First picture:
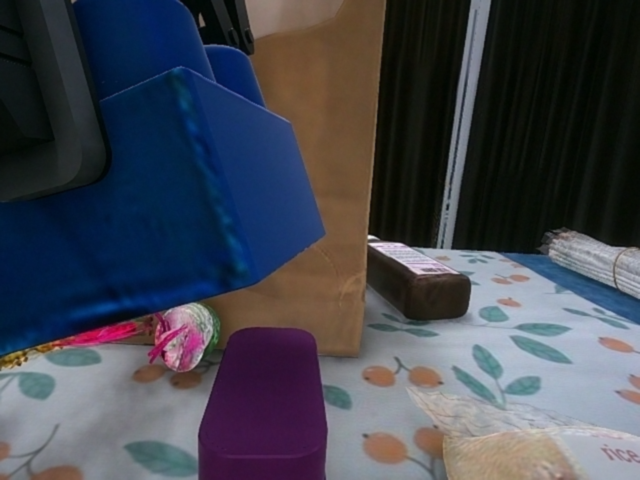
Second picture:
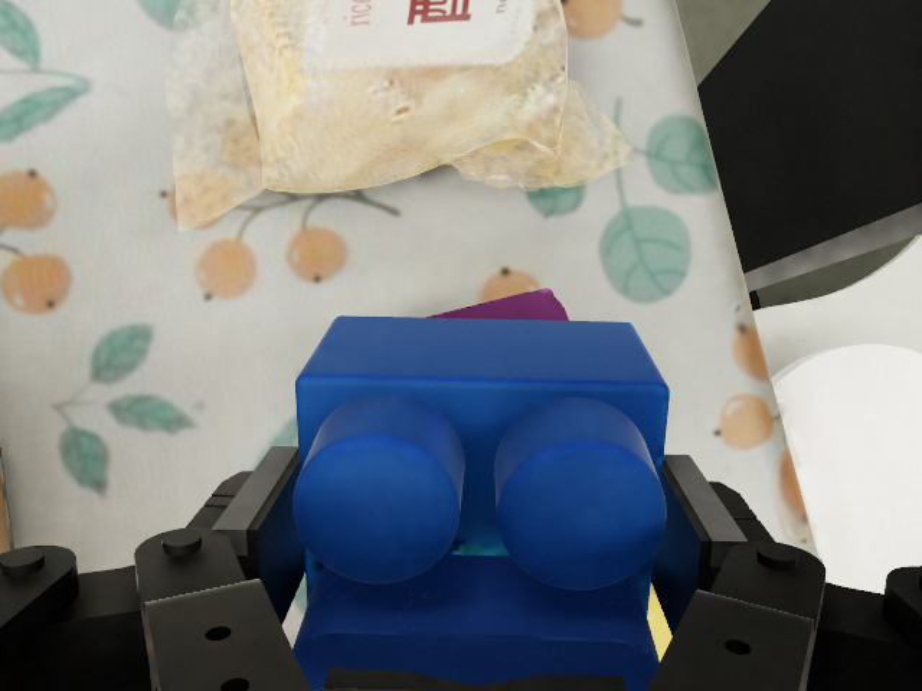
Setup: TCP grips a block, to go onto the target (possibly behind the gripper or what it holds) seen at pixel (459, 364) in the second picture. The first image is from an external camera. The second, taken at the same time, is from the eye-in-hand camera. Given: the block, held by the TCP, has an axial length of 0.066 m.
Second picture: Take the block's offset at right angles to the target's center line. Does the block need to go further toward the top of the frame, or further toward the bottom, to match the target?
Further toward the top
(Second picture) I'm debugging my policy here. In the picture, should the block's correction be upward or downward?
Upward
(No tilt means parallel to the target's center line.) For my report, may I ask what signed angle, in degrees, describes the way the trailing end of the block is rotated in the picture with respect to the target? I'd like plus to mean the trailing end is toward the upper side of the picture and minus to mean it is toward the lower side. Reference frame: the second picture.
-22°
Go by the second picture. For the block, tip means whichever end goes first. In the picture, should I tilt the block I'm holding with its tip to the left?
Yes
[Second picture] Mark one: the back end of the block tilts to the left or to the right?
left
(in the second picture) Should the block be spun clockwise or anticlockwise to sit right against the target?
anticlockwise
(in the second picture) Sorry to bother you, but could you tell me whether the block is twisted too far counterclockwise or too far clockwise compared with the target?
Clockwise
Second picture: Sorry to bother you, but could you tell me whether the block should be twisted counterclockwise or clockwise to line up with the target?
Counterclockwise
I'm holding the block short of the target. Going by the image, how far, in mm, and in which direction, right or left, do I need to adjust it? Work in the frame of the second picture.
4 mm, left
